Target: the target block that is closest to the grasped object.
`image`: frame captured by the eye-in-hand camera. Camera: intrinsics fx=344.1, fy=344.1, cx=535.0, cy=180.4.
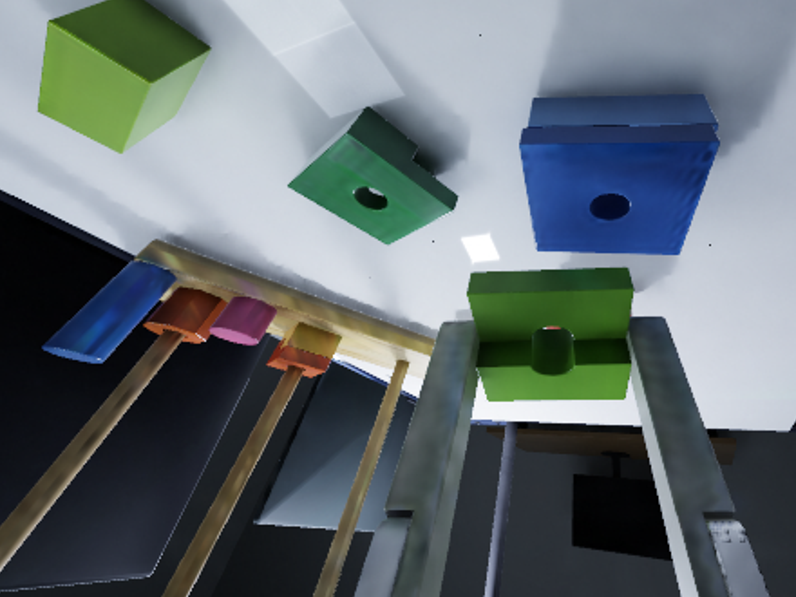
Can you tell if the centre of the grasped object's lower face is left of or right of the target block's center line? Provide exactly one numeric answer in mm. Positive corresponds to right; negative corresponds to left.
-24.4
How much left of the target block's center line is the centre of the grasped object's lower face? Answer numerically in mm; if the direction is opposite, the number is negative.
+24.4
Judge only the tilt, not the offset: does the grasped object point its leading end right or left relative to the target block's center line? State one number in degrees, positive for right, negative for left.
-6
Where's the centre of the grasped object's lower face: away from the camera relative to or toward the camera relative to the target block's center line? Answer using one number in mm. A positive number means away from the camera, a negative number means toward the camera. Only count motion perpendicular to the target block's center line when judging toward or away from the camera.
+32.0
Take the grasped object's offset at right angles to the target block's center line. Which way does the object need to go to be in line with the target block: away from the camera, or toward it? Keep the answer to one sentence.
It needs to go toward the camera.
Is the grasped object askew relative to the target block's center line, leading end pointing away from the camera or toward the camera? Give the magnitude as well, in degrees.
away, 10°
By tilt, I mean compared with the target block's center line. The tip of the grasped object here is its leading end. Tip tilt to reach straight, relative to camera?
10° toward the camera.
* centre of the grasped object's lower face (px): (551, 317)
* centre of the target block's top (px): (610, 207)
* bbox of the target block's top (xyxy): [517, 140, 722, 256]
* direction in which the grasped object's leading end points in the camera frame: [0.01, -0.57, 0.82]
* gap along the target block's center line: 33.9 mm
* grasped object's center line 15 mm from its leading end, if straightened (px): (549, 354)
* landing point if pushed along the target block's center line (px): (555, 249)
